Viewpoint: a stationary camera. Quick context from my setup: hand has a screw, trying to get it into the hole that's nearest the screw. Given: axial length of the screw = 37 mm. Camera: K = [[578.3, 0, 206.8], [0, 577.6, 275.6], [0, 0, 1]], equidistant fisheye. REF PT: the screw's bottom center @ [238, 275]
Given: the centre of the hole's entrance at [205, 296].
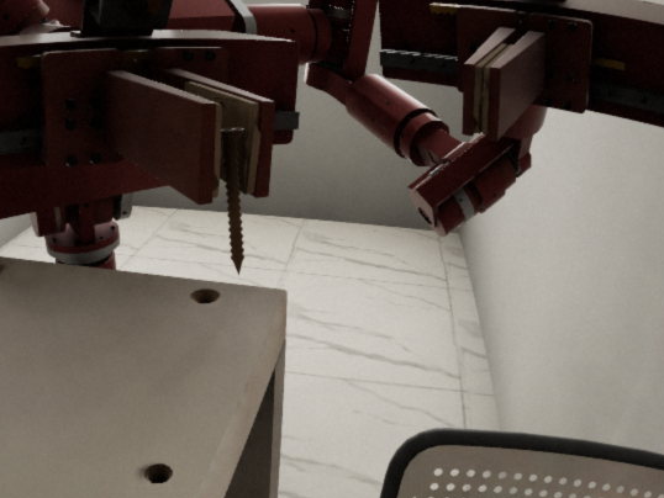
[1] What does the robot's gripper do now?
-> Tilt the screw's top 2.7° to the right and 6.1° toward the viewer, pivoting on its bottom. Shift the screw 0.9 cm to the left and 0.1 cm toward the viewer. Then slide it straight in.

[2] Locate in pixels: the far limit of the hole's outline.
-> [205, 289]

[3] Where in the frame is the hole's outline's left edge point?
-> [192, 296]

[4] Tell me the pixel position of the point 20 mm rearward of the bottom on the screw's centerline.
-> [233, 197]

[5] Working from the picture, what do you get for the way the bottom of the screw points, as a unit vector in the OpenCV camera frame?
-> [0.08, 0.93, 0.35]

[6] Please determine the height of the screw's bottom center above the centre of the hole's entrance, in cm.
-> 0.5

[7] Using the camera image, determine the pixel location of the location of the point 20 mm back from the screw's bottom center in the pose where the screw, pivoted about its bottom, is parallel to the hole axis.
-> [237, 200]

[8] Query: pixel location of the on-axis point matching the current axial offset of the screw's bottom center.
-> [204, 278]

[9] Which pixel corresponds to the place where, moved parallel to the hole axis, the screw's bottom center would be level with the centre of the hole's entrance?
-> [239, 293]
